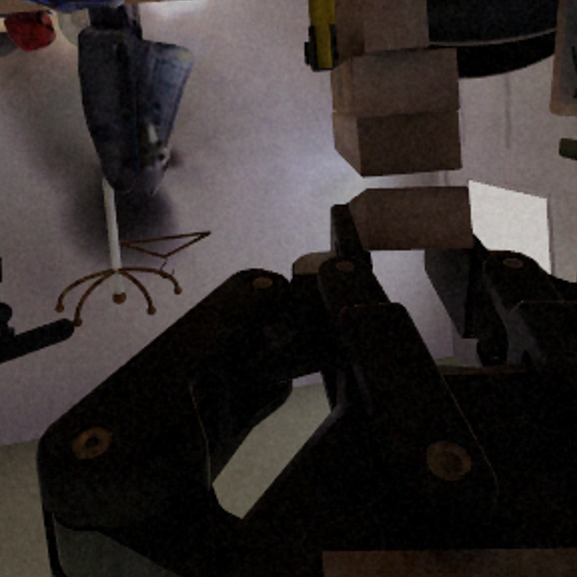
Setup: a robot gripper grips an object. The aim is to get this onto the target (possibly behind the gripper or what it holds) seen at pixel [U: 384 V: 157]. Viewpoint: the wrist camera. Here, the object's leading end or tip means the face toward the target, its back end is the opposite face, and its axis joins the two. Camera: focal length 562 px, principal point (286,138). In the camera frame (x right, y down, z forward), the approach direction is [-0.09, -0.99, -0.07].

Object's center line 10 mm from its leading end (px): (389,234)
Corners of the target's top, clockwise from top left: (333,150), (400,144), (465,170), (359,179)
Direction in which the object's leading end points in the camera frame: [-0.03, -0.98, 0.20]
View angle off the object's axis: 85°
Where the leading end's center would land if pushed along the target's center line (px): (384,160)
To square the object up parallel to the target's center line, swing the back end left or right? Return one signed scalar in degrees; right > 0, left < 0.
1
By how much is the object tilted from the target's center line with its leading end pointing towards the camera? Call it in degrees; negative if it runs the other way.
-16
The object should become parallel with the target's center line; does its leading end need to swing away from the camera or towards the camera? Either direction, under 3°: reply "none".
Towards
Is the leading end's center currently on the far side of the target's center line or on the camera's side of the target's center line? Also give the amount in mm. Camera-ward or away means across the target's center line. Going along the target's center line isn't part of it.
Unclear from this view: probably between 20.0 mm to the camera's side and 2.0 mm to the far side. I'd look again from closer, or from another side.
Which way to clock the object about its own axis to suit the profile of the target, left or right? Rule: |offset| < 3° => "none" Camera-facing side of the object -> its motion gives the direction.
none
